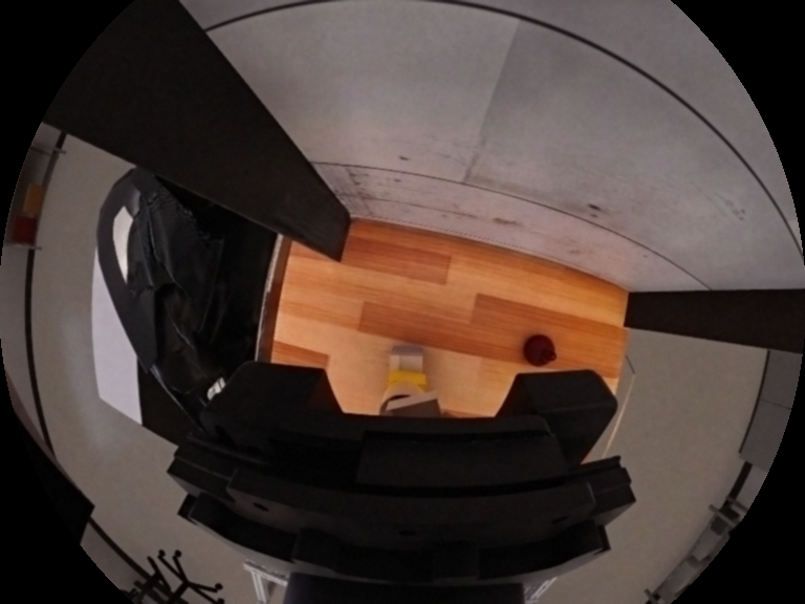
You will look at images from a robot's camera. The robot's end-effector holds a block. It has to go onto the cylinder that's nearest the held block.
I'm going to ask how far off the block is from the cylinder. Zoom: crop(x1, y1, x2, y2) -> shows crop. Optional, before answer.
crop(340, 370, 490, 520)
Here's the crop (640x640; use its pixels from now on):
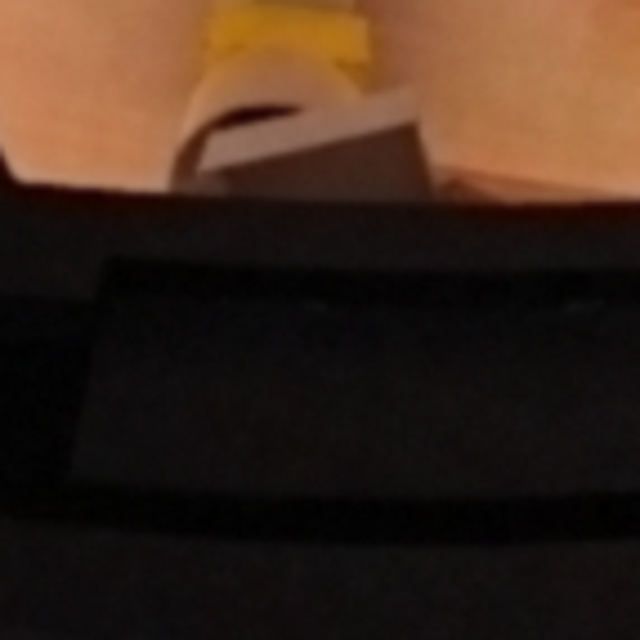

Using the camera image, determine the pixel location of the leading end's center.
(334, 199)

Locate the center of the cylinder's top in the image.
(269, 197)

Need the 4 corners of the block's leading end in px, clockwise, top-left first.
(208, 132), (411, 83), (457, 259), (262, 303)

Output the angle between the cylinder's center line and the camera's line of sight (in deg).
25

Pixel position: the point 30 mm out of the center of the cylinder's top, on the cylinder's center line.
(257, 294)

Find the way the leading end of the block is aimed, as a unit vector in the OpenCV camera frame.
[0.06, -0.01, 1.00]

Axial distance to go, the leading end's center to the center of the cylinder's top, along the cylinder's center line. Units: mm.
3.2 mm

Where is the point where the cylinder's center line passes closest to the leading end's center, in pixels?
(268, 206)

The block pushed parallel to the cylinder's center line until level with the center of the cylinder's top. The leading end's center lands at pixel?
(334, 190)
